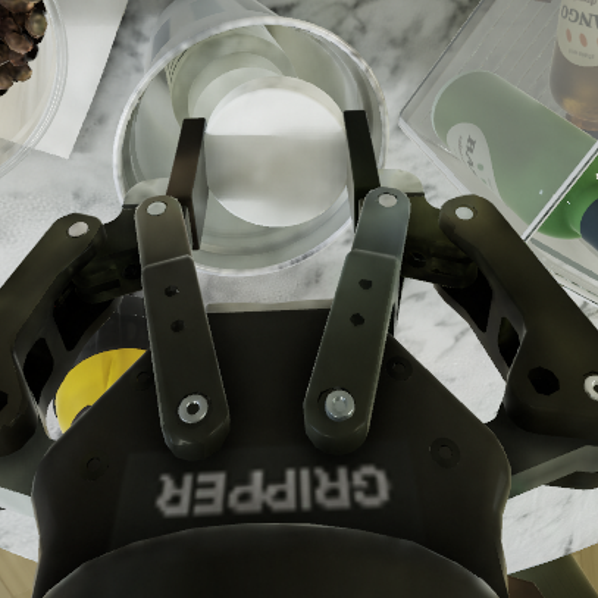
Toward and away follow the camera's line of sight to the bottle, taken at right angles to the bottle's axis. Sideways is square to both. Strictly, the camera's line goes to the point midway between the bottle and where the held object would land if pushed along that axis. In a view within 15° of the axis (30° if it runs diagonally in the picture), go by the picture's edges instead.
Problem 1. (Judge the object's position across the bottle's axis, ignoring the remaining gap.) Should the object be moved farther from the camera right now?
Yes
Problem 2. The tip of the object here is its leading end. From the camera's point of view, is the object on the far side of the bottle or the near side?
The near side
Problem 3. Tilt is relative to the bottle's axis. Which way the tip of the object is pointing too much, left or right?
It points too much to the right.
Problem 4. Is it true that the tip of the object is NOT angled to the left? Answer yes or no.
yes
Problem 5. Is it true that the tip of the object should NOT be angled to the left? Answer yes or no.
no
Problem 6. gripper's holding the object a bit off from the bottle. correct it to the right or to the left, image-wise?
to the left
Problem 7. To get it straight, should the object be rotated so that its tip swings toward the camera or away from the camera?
Toward the camera
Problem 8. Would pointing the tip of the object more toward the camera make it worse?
No
